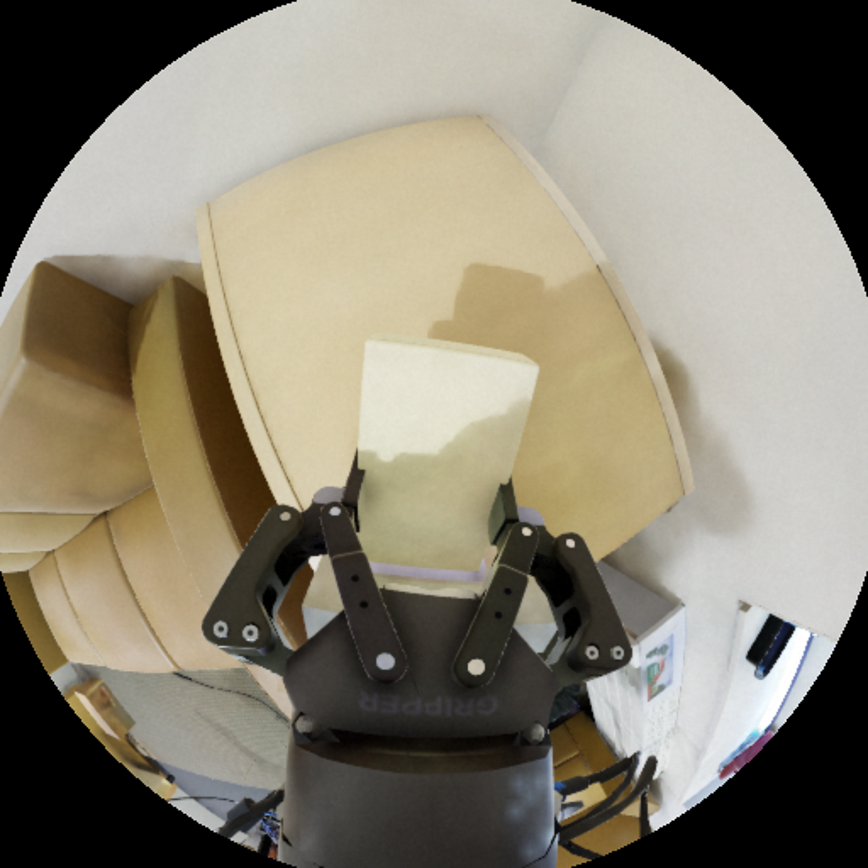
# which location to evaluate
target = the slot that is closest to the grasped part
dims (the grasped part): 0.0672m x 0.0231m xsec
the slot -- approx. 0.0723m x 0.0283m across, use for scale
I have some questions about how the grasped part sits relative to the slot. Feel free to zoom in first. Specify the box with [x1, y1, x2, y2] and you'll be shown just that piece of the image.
[180, 260, 560, 640]
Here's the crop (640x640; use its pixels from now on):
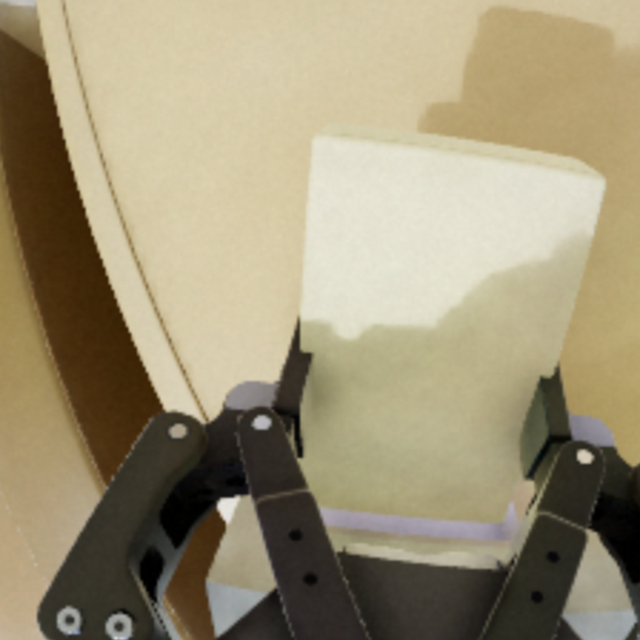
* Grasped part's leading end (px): (402, 493)
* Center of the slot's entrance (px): (413, 507)
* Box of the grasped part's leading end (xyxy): [297, 459, 503, 525]
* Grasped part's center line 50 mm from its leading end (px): (423, 373)
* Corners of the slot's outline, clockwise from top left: (314, 470), (509, 489), (522, 540), (301, 521)
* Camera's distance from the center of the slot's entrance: 18.6 cm
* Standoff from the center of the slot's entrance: 5.5 mm
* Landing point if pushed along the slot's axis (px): (400, 505)
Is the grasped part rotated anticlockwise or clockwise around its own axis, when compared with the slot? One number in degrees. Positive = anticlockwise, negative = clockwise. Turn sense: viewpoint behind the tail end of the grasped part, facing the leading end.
+0.1
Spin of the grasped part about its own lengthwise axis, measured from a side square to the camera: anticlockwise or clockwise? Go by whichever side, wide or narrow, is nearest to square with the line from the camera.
Anticlockwise
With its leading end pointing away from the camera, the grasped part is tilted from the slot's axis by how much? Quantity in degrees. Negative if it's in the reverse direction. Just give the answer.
+7.6
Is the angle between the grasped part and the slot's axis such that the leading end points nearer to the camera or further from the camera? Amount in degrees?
Further, 7.6°
